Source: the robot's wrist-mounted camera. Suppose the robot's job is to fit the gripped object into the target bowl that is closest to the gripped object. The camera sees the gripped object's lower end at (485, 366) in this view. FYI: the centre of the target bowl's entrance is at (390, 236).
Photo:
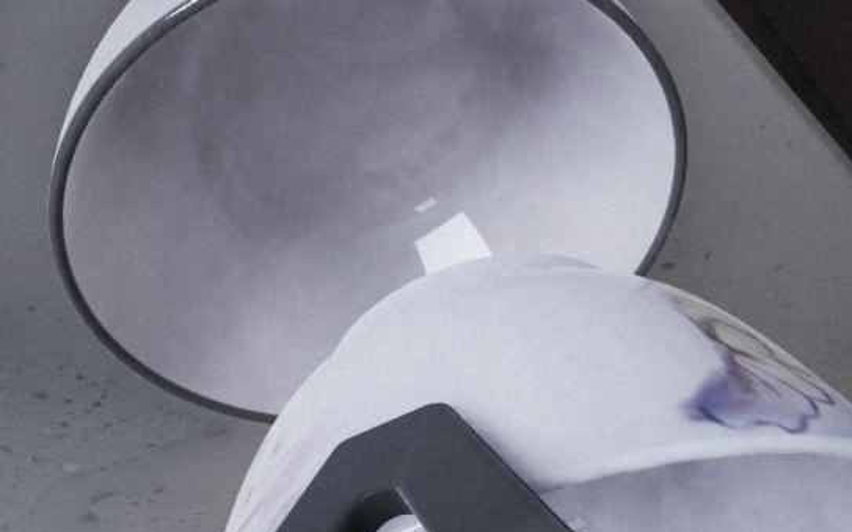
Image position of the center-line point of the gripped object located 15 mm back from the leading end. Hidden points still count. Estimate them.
(506, 434)

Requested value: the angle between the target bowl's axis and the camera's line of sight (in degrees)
44

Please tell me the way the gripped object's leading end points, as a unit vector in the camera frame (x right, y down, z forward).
[-0.25, -0.73, 0.63]

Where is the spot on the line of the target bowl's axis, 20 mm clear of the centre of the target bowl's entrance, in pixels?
(412, 319)

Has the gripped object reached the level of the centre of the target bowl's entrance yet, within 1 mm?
No

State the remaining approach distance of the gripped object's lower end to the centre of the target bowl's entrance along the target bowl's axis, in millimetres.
19 mm

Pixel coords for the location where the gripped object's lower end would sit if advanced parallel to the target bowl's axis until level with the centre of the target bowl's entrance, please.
(462, 290)

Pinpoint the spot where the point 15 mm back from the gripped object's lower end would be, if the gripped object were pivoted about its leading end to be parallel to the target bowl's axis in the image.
(506, 434)

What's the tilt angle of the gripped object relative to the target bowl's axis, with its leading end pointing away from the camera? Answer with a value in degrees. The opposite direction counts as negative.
-1

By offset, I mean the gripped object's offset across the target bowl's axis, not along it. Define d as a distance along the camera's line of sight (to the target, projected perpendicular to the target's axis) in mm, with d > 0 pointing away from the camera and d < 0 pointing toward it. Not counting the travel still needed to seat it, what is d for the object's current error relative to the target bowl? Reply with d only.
19

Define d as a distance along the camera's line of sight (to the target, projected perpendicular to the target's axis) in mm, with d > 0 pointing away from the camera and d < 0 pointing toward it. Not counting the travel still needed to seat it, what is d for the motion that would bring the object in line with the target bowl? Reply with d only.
-19

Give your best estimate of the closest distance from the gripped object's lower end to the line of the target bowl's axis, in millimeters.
21
